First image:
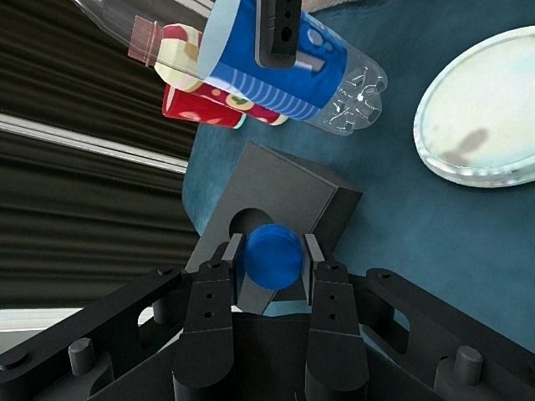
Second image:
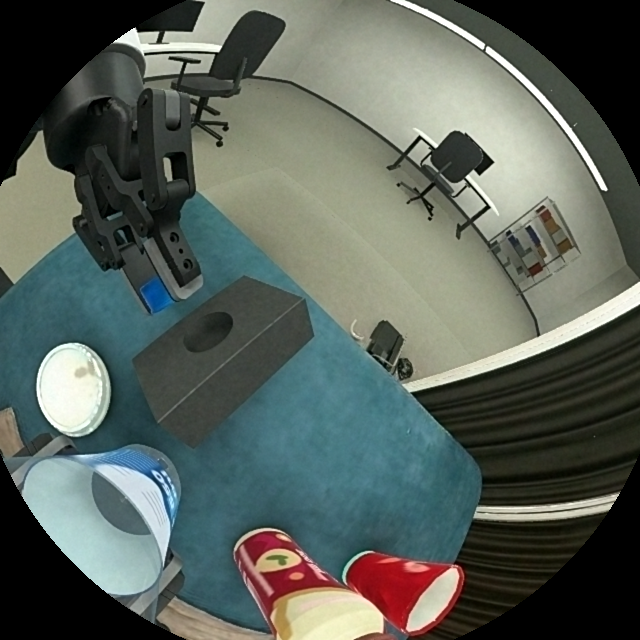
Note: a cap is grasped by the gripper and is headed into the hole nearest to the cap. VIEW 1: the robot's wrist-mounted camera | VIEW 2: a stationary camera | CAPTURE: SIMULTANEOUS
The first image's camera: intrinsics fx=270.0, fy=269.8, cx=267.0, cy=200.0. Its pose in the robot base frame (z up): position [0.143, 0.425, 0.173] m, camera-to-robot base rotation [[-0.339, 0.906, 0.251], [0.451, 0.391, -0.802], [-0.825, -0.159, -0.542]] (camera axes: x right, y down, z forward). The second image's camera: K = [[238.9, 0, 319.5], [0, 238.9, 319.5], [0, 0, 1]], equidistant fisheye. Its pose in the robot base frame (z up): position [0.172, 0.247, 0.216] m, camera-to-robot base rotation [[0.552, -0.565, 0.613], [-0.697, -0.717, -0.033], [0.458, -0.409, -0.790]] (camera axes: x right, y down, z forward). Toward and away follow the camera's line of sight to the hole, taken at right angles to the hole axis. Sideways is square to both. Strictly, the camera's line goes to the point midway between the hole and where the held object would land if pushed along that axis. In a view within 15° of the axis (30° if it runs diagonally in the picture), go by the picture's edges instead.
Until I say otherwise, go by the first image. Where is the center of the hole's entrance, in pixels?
(252, 233)
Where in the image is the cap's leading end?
(273, 250)
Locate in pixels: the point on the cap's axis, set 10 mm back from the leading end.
(273, 258)
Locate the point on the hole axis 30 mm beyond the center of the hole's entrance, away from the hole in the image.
(233, 243)
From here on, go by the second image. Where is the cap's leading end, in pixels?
(173, 299)
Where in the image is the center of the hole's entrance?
(207, 330)
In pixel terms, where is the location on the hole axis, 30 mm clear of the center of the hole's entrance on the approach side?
(184, 289)
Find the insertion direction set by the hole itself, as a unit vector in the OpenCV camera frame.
[0.15, 0.74, 0.65]
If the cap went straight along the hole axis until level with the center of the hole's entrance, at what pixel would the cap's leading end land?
(188, 324)
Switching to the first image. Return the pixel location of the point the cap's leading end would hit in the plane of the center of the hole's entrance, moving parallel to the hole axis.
(282, 242)
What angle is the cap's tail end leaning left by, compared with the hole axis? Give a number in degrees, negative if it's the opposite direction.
-16
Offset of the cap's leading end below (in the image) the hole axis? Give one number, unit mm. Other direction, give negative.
+4.6
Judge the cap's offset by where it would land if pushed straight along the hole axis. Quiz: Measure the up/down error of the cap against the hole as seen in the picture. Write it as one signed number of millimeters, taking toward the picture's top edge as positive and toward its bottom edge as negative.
-4.6 mm
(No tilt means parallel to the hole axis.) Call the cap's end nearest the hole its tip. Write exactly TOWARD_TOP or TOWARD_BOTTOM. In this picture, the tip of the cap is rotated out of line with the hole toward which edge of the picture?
TOWARD_TOP
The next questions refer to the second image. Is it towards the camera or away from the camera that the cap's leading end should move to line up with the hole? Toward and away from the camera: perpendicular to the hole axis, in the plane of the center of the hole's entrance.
towards
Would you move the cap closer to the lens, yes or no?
Yes
